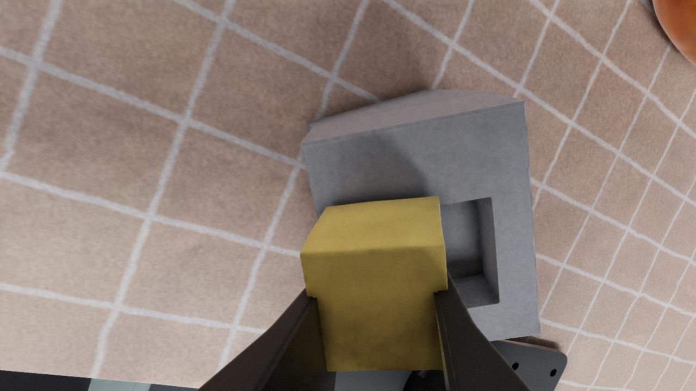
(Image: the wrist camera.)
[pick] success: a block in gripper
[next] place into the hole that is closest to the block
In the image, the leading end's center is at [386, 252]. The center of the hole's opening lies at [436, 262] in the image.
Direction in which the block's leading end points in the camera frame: [0.13, -0.30, 0.95]

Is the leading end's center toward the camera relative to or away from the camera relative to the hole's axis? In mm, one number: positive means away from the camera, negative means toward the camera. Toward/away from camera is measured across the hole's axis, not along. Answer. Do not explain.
-10

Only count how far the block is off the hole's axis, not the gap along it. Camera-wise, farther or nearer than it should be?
Nearer

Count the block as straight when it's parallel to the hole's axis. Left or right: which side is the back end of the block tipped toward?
Left

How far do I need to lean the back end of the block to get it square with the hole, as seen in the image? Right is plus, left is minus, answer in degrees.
5°
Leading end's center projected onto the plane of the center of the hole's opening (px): [385, 246]
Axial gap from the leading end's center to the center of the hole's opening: 5 mm

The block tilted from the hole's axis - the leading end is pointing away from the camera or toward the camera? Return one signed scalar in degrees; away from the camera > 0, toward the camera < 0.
2

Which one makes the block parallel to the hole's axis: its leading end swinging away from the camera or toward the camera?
Toward
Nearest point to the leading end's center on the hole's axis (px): [439, 269]

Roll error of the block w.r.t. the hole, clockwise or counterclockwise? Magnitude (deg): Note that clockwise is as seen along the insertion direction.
Clockwise, 4°

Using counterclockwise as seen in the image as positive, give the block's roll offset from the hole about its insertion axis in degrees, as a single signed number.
-4
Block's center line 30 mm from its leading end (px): [381, 304]
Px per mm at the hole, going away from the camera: 2.7
